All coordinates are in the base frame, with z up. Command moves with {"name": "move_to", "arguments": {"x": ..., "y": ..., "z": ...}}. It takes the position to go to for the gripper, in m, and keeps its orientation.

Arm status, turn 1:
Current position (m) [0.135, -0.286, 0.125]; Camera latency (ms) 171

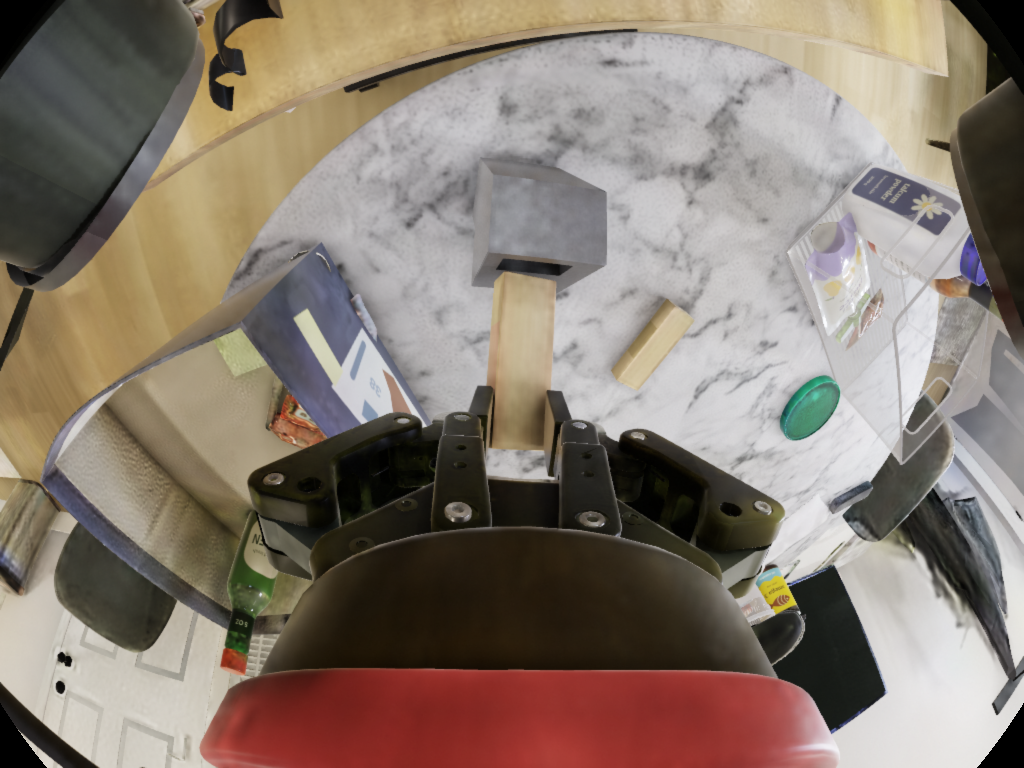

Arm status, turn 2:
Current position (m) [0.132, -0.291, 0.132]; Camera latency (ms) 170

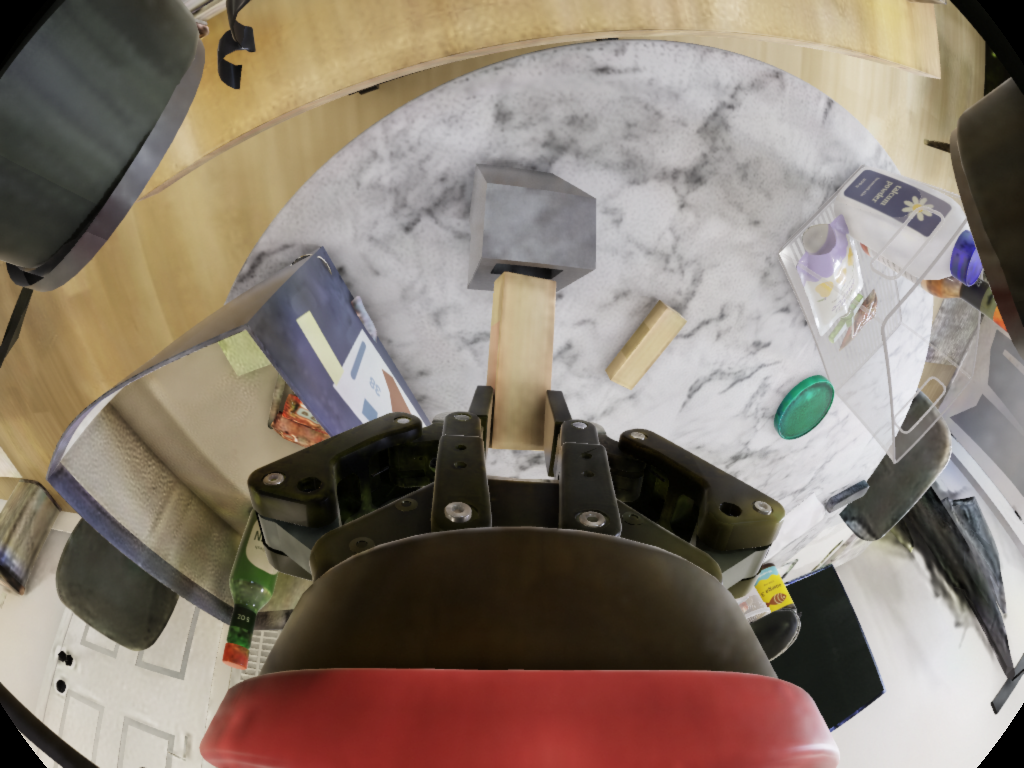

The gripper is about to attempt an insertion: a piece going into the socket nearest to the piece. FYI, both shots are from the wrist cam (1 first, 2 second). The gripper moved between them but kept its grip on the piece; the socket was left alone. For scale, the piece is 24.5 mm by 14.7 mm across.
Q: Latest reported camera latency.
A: 170 ms
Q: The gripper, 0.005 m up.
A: {"name": "move_to", "arguments": {"x": 0.132, "y": -0.291, "z": 0.137}}
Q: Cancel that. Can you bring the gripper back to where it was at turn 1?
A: {"name": "move_to", "arguments": {"x": 0.135, "y": -0.286, "z": 0.125}}
